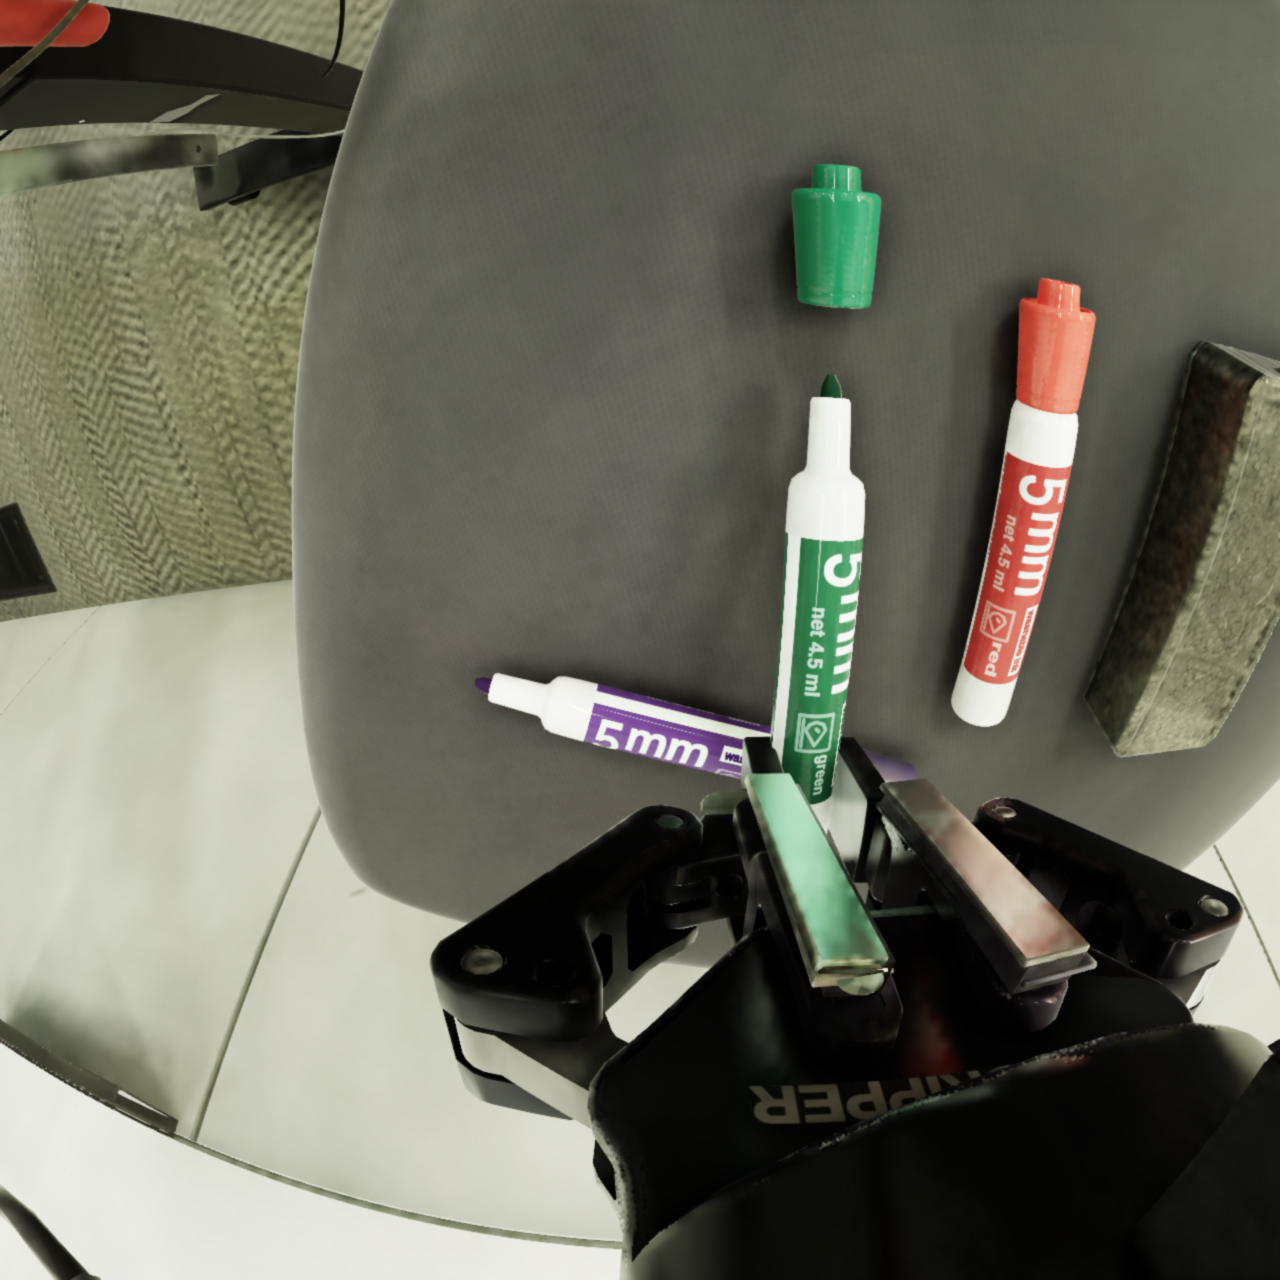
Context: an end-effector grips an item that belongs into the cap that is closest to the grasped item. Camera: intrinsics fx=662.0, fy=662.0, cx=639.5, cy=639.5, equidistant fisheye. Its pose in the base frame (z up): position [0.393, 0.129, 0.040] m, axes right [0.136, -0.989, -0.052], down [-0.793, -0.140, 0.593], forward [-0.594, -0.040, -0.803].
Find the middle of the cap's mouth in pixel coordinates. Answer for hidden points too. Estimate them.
(834, 303)

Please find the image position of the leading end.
(831, 374)

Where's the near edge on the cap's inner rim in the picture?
(834, 307)

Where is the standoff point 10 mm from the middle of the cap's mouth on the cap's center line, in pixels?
(832, 348)

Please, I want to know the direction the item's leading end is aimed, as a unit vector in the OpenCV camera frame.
[0.00, -0.94, -0.34]

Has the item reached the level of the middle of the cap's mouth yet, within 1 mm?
No

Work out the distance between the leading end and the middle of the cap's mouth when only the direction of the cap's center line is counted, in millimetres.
16 mm

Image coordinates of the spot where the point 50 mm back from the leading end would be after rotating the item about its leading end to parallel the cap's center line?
(814, 574)

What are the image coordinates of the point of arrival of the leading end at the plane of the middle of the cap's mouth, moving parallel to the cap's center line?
(834, 304)

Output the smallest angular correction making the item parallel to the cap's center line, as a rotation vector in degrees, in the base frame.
[3, -16, 2]

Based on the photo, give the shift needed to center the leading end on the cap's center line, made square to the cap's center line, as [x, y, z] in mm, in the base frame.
[0.1, -0.3, -2.0]

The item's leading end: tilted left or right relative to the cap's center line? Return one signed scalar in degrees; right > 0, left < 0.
-2.0

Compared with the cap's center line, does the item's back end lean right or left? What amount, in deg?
Right, 2.0°

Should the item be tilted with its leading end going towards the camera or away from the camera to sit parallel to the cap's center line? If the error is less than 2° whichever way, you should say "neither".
Towards

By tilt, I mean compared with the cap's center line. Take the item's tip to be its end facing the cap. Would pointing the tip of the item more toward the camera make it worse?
No
